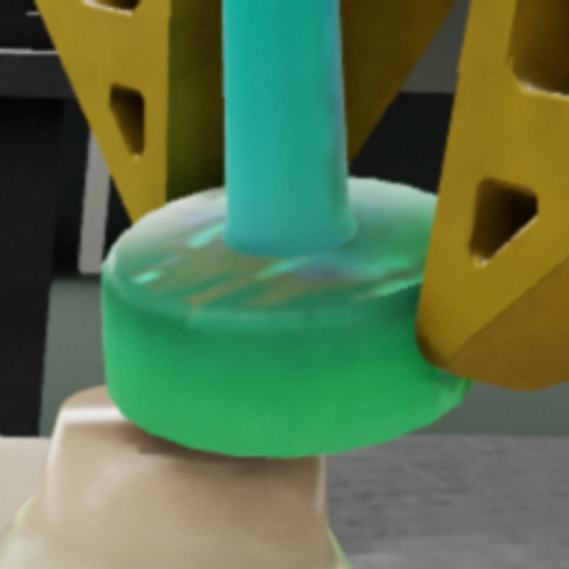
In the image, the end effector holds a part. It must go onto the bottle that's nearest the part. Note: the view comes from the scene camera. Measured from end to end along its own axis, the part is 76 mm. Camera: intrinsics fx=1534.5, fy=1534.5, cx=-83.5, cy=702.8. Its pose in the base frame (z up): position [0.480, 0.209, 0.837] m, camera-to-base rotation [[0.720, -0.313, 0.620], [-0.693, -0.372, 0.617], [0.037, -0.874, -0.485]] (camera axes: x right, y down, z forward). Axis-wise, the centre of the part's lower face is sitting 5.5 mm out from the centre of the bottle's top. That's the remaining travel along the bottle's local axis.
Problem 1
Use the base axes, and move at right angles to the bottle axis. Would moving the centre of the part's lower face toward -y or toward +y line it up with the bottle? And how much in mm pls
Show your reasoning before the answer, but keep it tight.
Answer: Move to the right ≈ -7.9 mm, along [0.55, -0.84, 0.00]
Move away from the viewer ≈ 1.3 mm, along [0.84, 0.55, 0.00]
y: -7.9 × -0.84 + 1.3 × 0.55 = 7.4 mm
=> 7.4 mm +y
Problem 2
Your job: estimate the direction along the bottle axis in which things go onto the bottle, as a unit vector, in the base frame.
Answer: [0.00, 0.00, -1.00]
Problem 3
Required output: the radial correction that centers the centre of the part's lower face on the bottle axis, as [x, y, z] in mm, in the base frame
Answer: [-3.3, 7.3, 0.0]
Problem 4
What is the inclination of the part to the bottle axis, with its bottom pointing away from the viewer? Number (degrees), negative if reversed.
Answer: 11
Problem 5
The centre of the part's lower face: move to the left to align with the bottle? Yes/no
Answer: Yes
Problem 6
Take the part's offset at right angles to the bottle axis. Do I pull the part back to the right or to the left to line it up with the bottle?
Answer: left
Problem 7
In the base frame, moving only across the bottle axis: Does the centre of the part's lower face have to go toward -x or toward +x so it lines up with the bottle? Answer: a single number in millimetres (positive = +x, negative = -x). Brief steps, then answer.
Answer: Move to the right ≈ -7.9 mm, along [0.55, -0.84, 0.00]
Move away from the viewer ≈ 1.3 mm, along [0.84, 0.55, 0.00]
x: -7.9 × 0.55 + 1.3 × 0.84 = -3.3 mm
=> -3.3
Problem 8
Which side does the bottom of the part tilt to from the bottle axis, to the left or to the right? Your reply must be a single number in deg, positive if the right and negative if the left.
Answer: 8
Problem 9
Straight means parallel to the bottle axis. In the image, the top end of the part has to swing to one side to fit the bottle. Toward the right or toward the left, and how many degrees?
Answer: Toward the right, 8°
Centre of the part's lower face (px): [287, 374]
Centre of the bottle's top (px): [190, 420]
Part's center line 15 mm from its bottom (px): [288, 207]
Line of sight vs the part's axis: 64 degrees
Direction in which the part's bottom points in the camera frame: [0.14, 0.79, 0.60]
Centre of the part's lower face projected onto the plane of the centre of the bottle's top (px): [277, 434]
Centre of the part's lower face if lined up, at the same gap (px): [197, 361]
